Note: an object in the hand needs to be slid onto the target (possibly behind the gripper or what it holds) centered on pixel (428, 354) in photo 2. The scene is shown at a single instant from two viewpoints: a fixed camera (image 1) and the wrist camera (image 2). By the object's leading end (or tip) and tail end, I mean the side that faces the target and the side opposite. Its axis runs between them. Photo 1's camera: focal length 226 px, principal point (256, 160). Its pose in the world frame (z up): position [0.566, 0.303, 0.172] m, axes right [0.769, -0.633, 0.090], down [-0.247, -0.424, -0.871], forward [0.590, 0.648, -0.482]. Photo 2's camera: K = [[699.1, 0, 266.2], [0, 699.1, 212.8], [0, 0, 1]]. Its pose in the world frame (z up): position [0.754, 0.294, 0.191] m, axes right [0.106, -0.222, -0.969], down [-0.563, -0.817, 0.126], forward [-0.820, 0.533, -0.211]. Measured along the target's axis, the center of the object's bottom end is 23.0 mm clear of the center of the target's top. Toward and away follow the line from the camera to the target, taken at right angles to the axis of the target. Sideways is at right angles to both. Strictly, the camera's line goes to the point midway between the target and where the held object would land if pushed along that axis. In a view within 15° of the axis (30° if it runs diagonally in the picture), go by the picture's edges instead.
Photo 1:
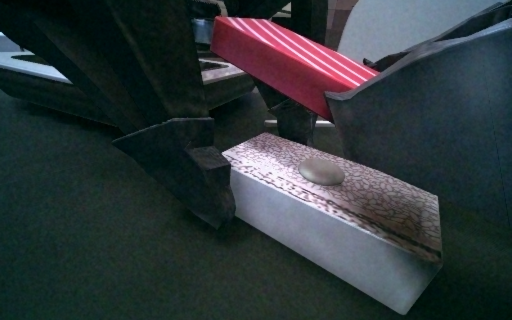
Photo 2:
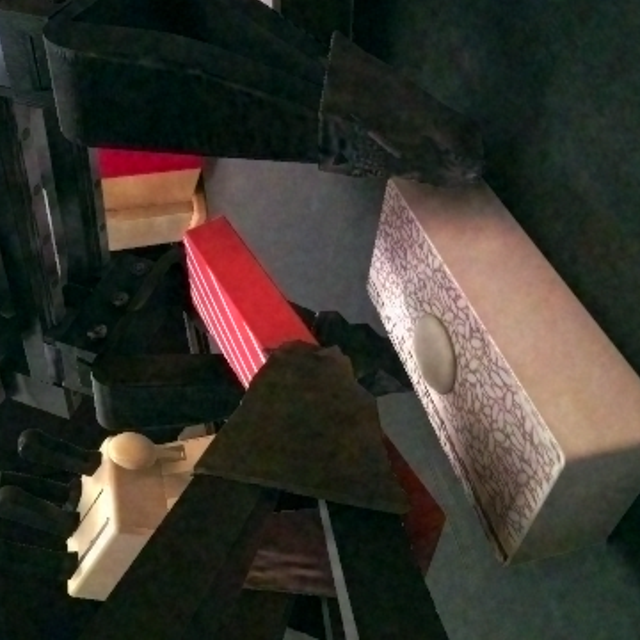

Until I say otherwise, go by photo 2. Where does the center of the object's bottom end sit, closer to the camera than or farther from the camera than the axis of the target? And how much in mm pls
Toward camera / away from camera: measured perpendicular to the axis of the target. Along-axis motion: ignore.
3.4 mm farther
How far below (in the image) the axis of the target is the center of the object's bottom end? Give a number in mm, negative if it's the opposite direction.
-0.4
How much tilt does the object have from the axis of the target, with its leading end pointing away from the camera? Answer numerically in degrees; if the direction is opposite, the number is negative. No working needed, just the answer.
5
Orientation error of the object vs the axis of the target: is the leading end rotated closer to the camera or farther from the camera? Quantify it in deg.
5° farther
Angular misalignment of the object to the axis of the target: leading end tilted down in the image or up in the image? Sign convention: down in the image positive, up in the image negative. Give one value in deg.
-15
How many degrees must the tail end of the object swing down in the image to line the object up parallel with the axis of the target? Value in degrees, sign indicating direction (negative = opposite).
-15
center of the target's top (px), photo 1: (322, 168)
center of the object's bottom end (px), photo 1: (329, 101)
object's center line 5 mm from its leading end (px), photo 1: (338, 84)
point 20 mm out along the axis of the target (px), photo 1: (337, 111)
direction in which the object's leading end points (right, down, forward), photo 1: [-0.26, 0.72, 0.64]
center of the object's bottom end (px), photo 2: (312, 373)
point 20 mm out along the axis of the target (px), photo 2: (332, 372)
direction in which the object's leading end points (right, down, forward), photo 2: [0.87, -0.34, 0.35]
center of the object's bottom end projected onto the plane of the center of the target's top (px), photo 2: (421, 353)
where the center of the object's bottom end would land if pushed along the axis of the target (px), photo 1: (313, 168)
